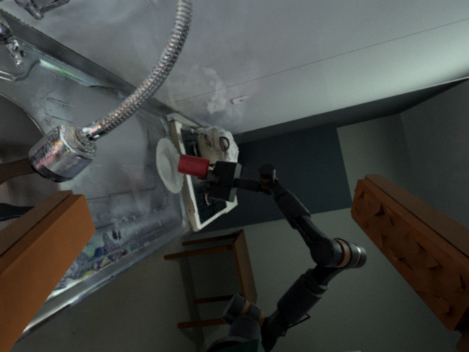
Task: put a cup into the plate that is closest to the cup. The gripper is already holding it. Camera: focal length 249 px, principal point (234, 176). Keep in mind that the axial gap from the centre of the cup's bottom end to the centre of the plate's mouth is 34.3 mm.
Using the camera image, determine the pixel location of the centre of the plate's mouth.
(171, 165)
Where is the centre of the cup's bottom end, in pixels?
(180, 163)
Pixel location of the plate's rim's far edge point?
(181, 163)
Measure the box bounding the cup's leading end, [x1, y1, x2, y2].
[177, 154, 183, 172]
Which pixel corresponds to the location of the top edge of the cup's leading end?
(182, 154)
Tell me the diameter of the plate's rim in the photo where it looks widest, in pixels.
53 px
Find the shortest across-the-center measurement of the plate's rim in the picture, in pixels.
22 px
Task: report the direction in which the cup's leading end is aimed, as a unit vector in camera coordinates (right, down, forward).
[-0.98, -0.20, 0.01]
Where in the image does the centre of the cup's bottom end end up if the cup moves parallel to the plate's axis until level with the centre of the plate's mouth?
(172, 165)
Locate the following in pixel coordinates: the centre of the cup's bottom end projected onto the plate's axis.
(179, 163)
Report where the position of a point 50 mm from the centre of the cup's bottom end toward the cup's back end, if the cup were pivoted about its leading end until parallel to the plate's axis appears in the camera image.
(192, 160)
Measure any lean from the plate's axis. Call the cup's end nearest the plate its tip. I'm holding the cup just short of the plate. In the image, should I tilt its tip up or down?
Down
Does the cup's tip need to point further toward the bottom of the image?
Yes
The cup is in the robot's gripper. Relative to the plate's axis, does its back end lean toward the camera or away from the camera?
away
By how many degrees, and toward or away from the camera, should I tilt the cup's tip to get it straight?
7.6 degrees, away from the camera.
